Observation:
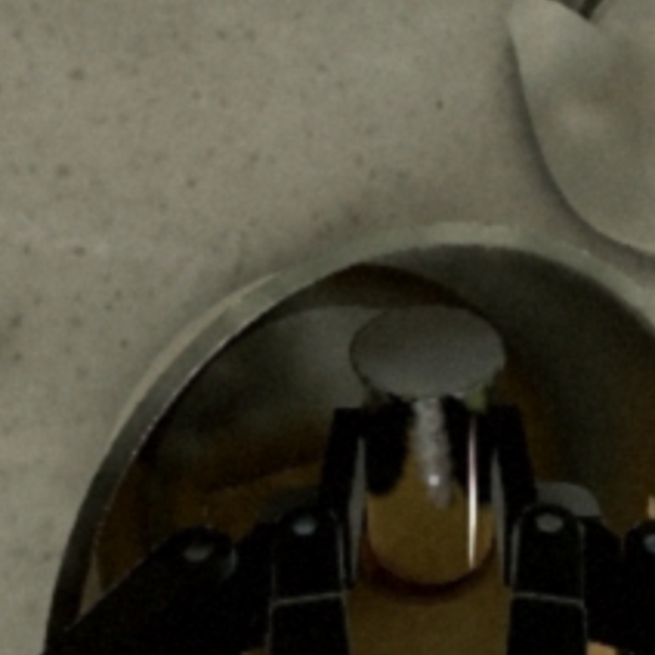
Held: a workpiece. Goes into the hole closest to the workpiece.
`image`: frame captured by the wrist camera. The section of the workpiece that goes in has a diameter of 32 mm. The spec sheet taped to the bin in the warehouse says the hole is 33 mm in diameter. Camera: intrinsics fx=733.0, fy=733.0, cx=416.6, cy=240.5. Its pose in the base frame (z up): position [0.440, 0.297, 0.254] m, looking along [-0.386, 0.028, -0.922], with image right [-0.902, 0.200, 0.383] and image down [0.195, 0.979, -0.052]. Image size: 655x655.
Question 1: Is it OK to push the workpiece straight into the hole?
Not yet. Tilt the workpiece's rear end 4 deg further from the camera, pivoting on its leading end. Shift the workpiece 2.1 mm to the left. Then slide it straight in.
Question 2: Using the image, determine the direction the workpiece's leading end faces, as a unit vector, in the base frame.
[-0.03, 0.88, -0.47]
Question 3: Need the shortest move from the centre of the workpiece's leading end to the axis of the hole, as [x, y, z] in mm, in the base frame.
[2.1, -0.2, -0.5]
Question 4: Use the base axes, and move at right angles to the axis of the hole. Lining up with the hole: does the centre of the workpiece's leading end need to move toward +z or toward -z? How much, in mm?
-z, 0.5 mm
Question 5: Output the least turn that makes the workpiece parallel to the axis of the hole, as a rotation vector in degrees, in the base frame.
[4, -1, -1]
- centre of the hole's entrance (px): (422, 544)
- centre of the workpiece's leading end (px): (430, 532)
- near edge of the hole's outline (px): (424, 597)
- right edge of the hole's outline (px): (485, 542)
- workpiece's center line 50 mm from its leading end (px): (427, 381)
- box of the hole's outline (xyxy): [360, 498, 485, 597]
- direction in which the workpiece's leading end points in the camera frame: [0.02, 0.88, 0.47]
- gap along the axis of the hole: 3.5 mm
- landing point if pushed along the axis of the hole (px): (430, 542)
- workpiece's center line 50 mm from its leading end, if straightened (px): (426, 371)
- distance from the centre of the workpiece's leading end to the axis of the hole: 2.2 mm
